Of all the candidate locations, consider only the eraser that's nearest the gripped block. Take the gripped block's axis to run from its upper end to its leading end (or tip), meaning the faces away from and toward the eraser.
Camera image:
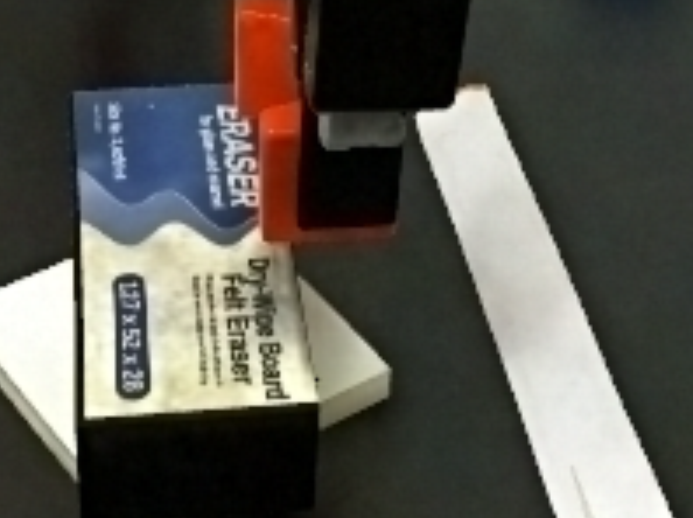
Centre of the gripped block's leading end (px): (310, 164)
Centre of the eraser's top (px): (181, 232)
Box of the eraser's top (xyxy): [68, 80, 325, 431]
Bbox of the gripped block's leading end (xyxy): [233, 92, 396, 247]
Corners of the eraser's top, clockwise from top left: (68, 89), (263, 80), (325, 413), (75, 431)
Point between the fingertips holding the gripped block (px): (324, 154)
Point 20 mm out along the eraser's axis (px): (179, 163)
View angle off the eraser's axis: 52°
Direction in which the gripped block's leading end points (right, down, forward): [-0.03, 0.82, 0.57]
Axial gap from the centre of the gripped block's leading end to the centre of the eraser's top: 17.9 mm
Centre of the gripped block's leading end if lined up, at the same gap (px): (179, 170)
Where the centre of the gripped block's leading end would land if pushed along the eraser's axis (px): (309, 226)
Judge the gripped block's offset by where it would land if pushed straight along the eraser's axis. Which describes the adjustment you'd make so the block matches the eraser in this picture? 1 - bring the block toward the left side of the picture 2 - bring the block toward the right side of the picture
1
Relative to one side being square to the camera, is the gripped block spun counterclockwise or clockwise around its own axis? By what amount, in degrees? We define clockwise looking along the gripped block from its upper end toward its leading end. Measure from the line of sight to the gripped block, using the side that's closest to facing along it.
Counterclockwise, 9°
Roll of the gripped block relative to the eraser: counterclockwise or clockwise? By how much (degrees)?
Counterclockwise, 1°
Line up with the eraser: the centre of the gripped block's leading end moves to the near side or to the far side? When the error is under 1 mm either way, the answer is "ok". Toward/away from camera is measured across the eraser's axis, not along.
Near side
